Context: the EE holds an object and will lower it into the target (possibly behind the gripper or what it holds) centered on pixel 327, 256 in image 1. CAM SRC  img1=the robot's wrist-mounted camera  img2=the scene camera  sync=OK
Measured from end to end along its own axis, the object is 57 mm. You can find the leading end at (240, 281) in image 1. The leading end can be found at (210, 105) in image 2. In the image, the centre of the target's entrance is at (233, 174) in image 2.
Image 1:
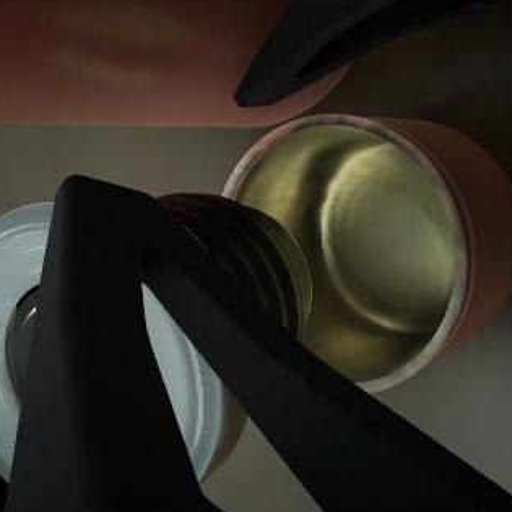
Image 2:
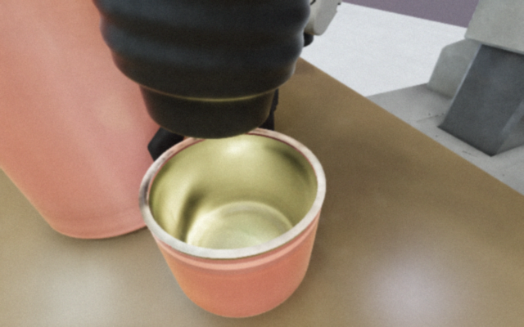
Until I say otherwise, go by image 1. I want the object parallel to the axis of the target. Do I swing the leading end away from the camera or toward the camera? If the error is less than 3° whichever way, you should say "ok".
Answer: Toward
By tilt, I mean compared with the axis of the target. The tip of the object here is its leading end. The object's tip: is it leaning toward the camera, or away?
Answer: away
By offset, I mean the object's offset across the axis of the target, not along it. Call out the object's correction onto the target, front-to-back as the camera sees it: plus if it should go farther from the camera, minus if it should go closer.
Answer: -5 mm
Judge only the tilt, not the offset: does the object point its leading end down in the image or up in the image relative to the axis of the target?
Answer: Up
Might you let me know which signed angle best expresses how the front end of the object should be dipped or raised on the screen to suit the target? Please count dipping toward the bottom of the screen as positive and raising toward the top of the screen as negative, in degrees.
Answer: +6.7°
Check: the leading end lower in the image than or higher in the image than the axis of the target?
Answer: Lower
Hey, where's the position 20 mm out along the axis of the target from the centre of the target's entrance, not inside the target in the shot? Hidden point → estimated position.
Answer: (281, 267)
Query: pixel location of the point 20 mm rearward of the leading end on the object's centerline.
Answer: (189, 307)
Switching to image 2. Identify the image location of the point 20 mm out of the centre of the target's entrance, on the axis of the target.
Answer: (228, 125)
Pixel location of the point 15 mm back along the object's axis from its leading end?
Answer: (209, 48)
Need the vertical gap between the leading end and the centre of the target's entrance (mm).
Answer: 29 mm
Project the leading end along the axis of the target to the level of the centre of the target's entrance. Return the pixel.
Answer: (222, 181)
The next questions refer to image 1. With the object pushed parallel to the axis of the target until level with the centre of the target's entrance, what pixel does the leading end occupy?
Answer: (309, 264)
